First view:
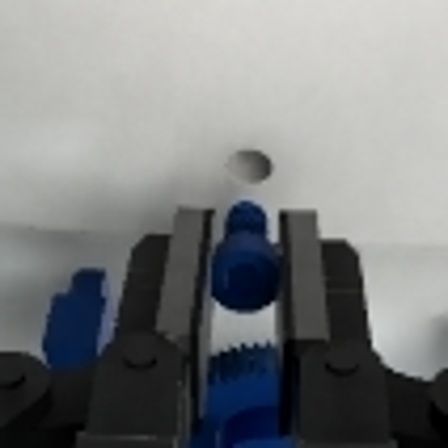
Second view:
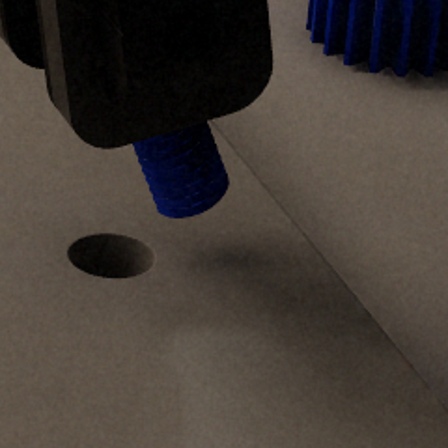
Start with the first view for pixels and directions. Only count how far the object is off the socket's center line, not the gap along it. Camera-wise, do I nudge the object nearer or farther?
nearer
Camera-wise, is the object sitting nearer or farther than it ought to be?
farther
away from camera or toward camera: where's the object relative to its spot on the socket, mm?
away from camera, 9 mm
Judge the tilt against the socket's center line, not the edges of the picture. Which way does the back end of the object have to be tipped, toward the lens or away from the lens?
Away from the lens
